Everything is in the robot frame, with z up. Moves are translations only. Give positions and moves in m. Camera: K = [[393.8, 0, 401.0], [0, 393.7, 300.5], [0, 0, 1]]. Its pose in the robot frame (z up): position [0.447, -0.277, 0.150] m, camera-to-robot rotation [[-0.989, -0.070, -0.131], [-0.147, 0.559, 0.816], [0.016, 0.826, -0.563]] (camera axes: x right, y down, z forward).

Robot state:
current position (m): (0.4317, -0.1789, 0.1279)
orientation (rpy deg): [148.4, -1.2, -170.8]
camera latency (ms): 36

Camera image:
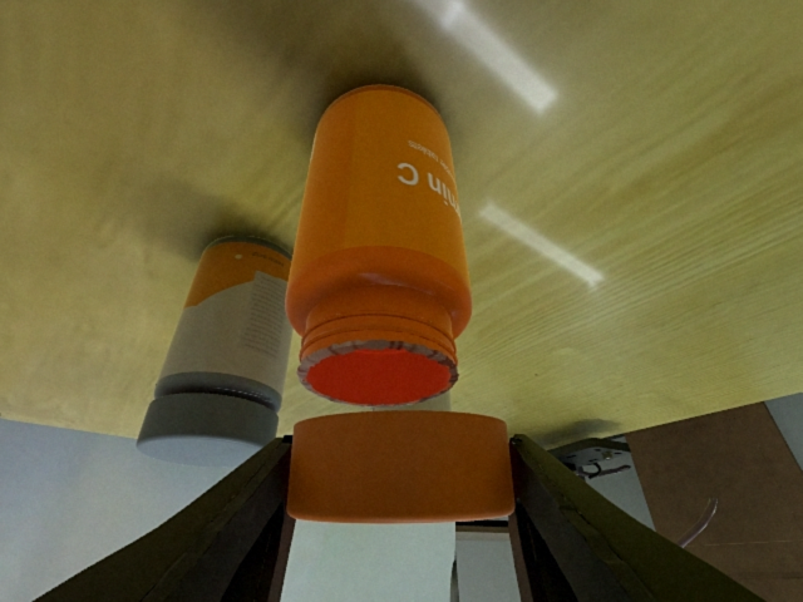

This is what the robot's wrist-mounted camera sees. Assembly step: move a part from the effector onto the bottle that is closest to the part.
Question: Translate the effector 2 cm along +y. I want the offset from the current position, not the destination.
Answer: (0.0000, 0.0200, 0.0000)
